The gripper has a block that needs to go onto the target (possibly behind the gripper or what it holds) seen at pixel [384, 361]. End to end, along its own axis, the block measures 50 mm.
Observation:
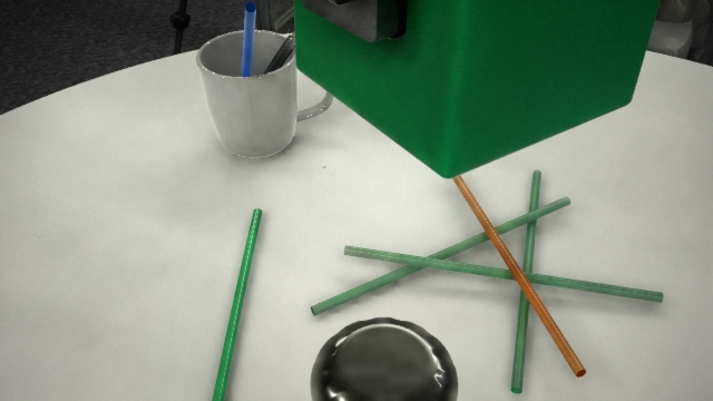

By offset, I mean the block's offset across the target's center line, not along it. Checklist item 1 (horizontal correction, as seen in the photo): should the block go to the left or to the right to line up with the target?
Left

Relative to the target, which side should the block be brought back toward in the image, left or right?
Left

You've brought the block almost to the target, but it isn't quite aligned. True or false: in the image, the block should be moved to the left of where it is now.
True

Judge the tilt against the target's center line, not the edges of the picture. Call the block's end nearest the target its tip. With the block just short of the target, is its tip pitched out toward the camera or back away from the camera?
Out toward the camera

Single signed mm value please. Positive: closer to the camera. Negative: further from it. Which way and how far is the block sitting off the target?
-4.6

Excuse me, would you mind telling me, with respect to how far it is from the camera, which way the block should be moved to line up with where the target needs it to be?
Nearer the camera
